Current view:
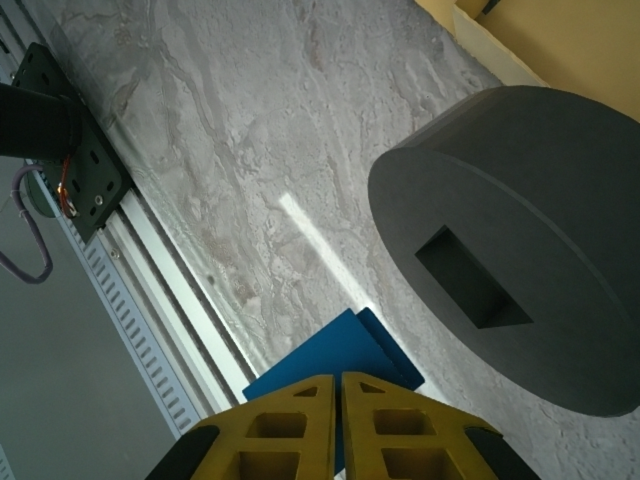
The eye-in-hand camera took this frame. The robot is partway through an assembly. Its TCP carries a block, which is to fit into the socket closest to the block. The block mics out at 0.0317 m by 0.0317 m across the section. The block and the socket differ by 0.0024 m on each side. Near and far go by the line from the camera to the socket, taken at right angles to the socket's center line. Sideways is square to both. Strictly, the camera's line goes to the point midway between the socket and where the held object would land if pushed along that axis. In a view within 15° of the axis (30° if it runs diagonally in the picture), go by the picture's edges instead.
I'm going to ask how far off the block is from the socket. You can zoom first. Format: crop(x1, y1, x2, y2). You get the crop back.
crop(310, 160, 610, 460)
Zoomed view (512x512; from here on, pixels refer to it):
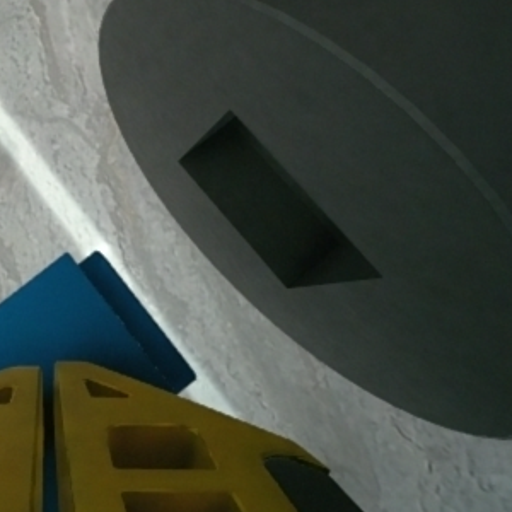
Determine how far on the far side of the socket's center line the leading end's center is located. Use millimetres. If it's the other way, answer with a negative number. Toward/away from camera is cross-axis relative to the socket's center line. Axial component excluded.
-1.5
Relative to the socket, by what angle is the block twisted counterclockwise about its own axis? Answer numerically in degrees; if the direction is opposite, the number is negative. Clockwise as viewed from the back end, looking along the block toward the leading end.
1
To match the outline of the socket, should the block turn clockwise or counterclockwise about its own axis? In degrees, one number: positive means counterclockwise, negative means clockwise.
-1
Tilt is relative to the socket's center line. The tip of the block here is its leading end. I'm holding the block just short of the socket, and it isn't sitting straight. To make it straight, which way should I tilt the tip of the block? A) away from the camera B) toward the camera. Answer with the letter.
A
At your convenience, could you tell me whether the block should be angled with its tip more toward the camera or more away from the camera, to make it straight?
Away
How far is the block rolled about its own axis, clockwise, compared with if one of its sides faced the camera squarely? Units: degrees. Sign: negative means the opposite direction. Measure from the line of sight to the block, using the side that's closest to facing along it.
5
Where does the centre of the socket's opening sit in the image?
[261, 208]
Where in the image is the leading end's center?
[139, 309]
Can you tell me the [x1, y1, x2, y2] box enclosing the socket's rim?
[177, 109, 383, 288]
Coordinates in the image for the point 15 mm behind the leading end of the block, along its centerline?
[76, 359]
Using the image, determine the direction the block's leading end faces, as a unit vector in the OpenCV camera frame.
[0.80, -0.60, 0.08]
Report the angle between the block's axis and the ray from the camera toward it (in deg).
86
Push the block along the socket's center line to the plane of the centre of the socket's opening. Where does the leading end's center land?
[264, 207]
